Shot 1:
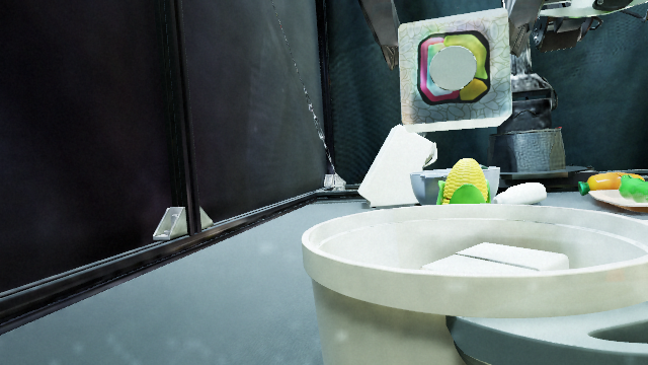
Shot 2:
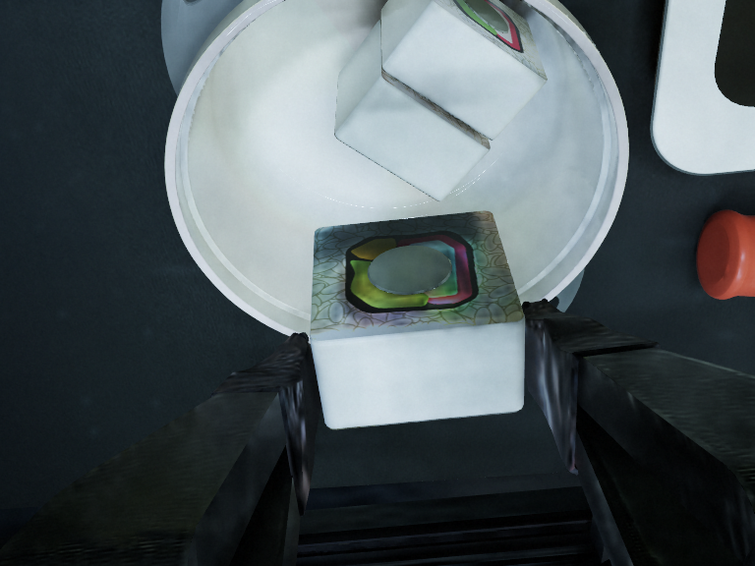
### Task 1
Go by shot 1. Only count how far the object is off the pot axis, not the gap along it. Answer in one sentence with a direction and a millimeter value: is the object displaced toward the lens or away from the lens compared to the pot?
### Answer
It is displaced 7 mm away from the lens.
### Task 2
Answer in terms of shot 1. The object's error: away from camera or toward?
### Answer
Away from the camera.
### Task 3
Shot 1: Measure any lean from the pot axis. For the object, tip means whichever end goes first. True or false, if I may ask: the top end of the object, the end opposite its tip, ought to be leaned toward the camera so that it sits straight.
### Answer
True
